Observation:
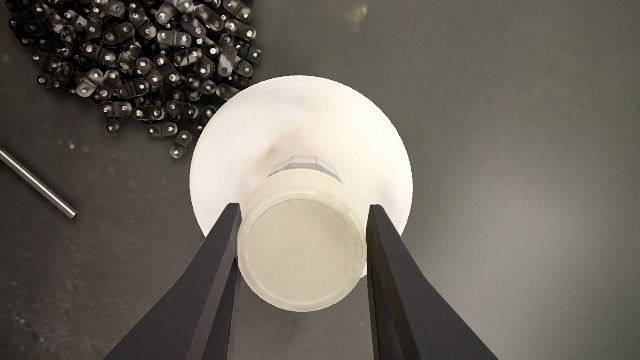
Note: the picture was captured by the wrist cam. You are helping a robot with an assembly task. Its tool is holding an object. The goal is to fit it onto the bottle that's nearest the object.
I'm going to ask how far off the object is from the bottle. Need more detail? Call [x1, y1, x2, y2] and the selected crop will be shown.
[170, 110, 400, 340]
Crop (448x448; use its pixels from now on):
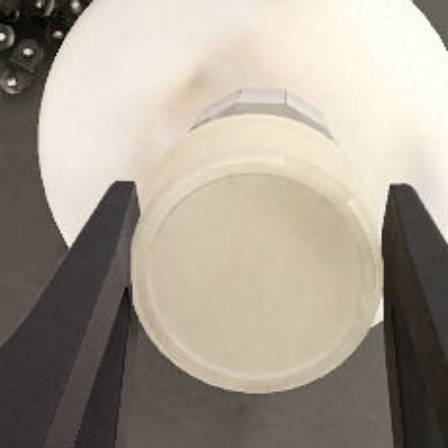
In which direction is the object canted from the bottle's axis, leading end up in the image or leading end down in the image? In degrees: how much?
up, 1 deg
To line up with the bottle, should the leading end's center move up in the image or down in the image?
up
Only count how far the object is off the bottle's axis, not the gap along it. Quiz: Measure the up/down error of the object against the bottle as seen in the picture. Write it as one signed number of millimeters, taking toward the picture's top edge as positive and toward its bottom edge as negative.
-5.1 mm
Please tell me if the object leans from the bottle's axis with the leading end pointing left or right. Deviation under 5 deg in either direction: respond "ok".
ok
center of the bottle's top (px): (259, 191)
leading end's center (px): (257, 227)
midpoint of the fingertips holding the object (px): (262, 206)
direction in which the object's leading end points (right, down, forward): [-0.03, -0.19, 0.98]
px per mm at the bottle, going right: 5.7
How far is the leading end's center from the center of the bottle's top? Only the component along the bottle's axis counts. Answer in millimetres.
Unclear from nearly end-on: about 0 to 16 mm. A look from the side would settle it.
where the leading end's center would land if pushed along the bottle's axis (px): (258, 219)
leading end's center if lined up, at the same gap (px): (259, 198)
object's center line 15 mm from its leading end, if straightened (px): (256, 254)
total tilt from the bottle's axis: 1 deg
